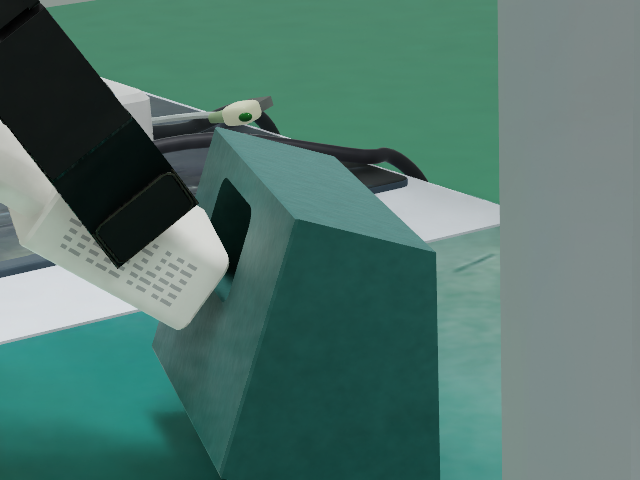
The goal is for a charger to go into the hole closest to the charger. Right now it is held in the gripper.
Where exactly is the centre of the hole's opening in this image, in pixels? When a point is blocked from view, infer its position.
(224,238)
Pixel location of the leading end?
(193,270)
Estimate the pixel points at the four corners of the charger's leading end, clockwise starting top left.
(204,205), (235,264), (181,337), (154,275)
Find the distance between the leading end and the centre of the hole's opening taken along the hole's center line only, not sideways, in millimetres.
5.6
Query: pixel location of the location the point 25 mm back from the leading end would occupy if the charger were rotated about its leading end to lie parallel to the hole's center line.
(105,249)
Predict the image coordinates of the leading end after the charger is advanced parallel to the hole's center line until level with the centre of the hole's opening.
(212,274)
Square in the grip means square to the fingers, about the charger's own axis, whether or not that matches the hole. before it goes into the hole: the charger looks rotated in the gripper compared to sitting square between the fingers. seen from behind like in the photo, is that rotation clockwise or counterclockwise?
clockwise
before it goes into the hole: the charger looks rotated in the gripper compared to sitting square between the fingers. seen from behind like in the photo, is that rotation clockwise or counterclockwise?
clockwise
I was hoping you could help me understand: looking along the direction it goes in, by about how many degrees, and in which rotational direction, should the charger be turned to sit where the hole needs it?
8° counterclockwise
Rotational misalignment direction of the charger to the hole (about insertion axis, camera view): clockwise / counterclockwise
clockwise
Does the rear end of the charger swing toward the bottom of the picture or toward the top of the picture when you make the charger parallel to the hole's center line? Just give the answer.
down
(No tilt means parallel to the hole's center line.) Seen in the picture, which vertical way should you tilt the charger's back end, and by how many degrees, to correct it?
Down, 15°
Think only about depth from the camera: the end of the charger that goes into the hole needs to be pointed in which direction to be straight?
Toward the camera
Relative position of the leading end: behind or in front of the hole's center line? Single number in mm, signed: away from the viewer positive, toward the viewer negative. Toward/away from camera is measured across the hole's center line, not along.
3.7
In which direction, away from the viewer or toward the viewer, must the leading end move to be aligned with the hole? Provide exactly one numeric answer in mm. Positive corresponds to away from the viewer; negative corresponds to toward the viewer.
-3.7
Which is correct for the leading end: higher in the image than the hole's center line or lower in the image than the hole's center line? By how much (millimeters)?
10.3 mm lower
